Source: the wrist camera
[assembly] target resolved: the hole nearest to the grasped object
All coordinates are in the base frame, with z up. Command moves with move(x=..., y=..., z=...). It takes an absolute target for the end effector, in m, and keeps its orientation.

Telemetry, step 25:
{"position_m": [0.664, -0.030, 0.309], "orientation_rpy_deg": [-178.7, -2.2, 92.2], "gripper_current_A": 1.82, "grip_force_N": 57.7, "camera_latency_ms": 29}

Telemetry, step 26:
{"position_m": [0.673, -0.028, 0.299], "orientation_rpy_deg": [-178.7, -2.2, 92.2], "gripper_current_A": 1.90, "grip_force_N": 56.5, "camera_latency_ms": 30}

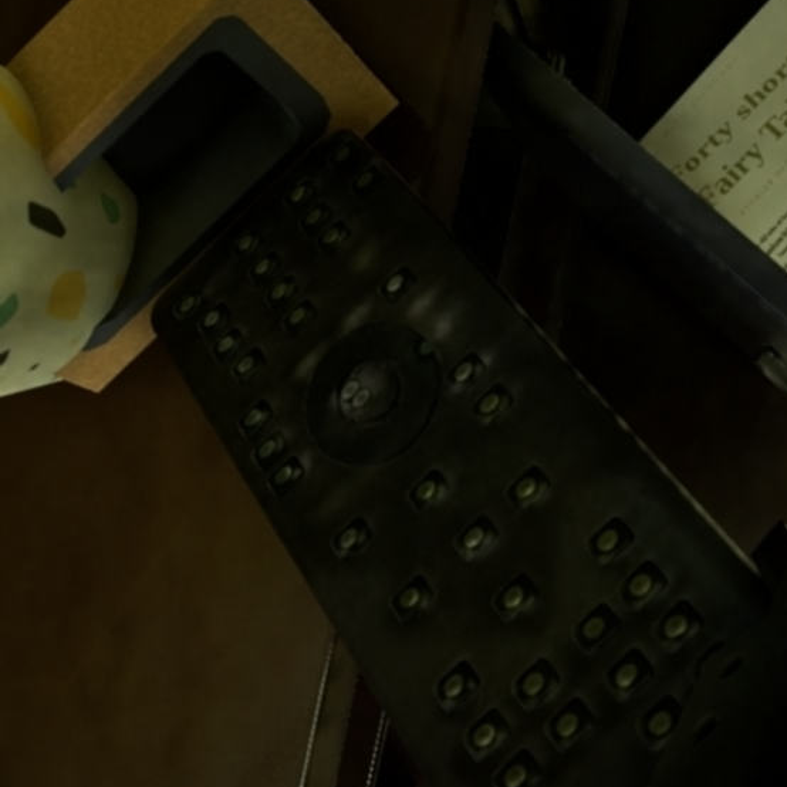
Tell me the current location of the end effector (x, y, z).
[0.673, -0.028, 0.299]
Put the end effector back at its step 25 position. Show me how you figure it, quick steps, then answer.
Now at [0.673, -0.028, 0.299]
Move by [-0.009, -0.002, 0.010]
x: 0.673 - 0.009 = 0.664
y: -0.028 - 0.002 = -0.030
z: 0.299 + 0.010 = 0.309
Answer: move(x=0.664, y=-0.030, z=0.309)
